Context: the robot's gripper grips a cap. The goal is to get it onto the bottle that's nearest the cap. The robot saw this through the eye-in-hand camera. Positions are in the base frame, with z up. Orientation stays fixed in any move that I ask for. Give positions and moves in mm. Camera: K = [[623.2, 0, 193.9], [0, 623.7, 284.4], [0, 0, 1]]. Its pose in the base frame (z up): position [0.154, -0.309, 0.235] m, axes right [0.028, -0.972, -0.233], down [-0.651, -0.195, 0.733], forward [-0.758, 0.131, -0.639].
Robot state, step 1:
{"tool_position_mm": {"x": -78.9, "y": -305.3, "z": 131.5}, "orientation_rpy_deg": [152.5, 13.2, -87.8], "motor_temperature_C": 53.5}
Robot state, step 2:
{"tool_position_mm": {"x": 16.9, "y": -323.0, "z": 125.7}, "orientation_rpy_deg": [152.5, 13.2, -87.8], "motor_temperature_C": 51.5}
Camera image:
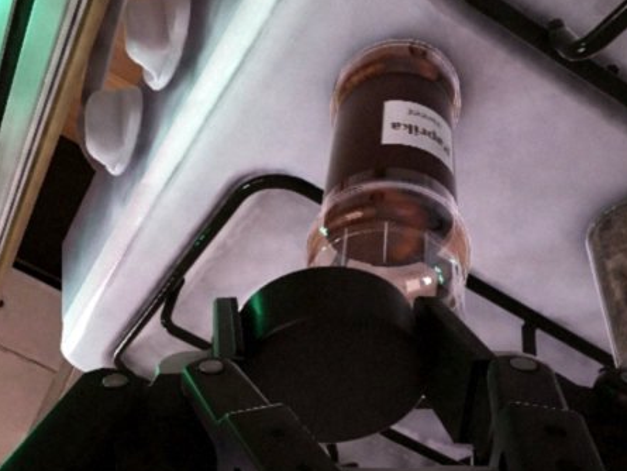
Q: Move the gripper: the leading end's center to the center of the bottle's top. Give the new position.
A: {"x": 18.4, "y": -338.6, "z": 115.1}
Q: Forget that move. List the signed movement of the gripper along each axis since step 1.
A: {"x": 95.8, "y": -17.7, "z": -5.8}
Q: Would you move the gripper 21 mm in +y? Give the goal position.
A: {"x": 16.9, "y": -302.0, "z": 125.7}
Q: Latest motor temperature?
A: 51.5 C
